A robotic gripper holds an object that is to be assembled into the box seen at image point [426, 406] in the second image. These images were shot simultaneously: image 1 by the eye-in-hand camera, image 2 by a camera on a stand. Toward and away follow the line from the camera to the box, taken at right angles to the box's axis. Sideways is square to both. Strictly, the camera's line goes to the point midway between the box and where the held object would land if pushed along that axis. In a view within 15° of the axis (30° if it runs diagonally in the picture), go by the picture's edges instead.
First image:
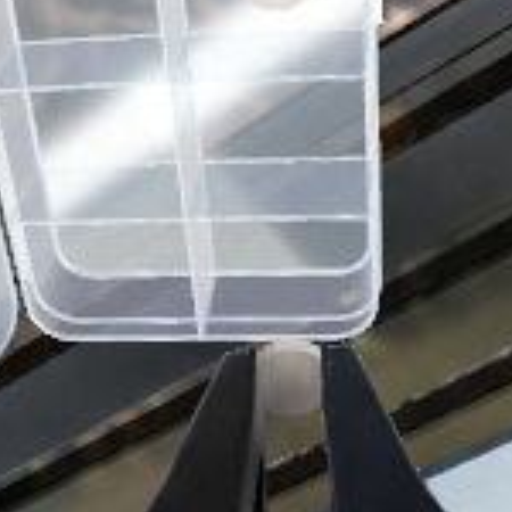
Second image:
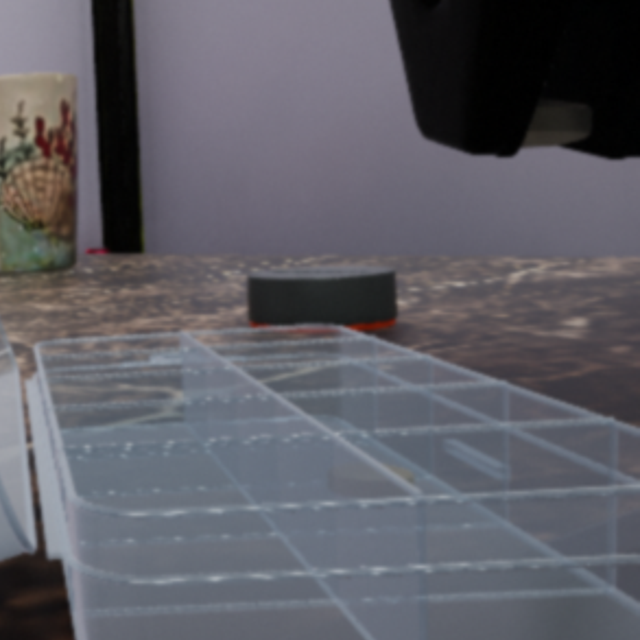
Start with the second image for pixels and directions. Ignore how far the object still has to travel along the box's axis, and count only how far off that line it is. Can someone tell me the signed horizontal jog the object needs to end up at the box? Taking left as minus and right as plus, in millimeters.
-10 mm
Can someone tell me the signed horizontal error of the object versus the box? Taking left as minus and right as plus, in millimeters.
+10 mm
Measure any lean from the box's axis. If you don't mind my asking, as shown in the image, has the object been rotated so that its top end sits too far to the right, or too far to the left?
Its top end sits 4° too far to the right.
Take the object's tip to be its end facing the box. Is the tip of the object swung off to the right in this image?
No.
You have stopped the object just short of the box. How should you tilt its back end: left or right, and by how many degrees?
Left, 4°
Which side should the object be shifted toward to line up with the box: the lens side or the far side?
the far side
